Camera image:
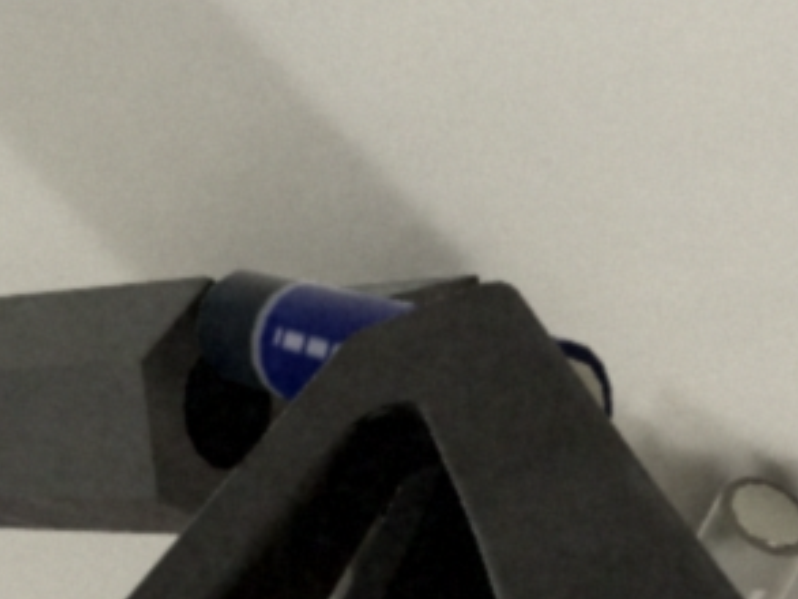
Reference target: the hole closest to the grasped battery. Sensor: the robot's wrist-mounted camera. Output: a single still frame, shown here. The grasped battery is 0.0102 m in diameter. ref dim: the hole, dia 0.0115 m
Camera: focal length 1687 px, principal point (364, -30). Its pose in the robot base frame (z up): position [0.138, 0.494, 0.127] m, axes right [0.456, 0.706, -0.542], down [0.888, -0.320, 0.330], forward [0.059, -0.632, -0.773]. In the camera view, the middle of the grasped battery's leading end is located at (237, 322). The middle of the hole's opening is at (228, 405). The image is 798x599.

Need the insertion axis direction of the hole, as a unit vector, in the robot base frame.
[-0.15, -0.99, 0.00]
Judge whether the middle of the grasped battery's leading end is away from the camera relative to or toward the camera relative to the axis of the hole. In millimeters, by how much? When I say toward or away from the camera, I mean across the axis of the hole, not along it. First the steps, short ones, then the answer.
Leading end at (237, 322), hole at (228, 405)
Gap along the axis ≈ 3.2 mm
Pushed straight in, it lands at (213, 323)
Its miss has a component of 13.1 px toward the camera
Scale that way ≈ 7.53 px/mm
Offset = 13.1 / 7.53 = 1.7 mm
So: toward, 1.7 mm
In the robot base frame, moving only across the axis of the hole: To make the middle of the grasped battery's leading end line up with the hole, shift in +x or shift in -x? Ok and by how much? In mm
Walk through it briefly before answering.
Move down in the image ≈ 7.5 mm, along [0.87, -0.13, 0.47]
Move away from the camera ≈ 1.7 mm, along [0.46, -0.07, -0.88]
x: 7.5 × 0.87 + 1.7 × 0.46 = 7.3 mm
So: +x, 7.3 mm
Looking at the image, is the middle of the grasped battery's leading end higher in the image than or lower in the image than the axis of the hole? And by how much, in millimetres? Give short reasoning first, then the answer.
Leading end at (237, 322), hole at (228, 405)
Gap along the axis ≈ 3.2 mm
Pushed straight in, it lands at (213, 323)
Its miss has a component of 82.2 px up in the image
Scale that way ≈ 10.96 px/mm
Offset = 82.2 / 10.96 = 7.5 mm
So: higher, 7.5 mm
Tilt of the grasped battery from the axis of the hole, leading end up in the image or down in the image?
up
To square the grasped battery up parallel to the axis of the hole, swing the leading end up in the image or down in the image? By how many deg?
down, 11°
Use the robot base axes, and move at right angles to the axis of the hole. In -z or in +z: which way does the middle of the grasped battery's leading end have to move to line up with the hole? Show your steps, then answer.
Move down in the image ≈ 7.5 mm, along [0.87, -0.13, 0.47]
Move away from the camera ≈ 1.7 mm, along [0.46, -0.07, -0.88]
z: 7.5 × 0.47 + 1.7 × -0.88 = 2.0 mm
So: +z
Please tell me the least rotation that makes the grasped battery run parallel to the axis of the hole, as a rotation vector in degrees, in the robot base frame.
[-17, 3, 3]
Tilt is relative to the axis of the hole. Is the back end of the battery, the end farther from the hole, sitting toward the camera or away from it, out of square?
Toward the camera
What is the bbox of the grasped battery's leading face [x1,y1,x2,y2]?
[189, 266, 283, 377]
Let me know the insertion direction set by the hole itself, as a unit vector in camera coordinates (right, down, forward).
[-0.77, 0.18, 0.62]
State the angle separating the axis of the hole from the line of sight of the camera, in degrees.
46°
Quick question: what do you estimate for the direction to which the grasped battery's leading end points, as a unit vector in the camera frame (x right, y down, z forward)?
[-0.59, 0.02, 0.81]
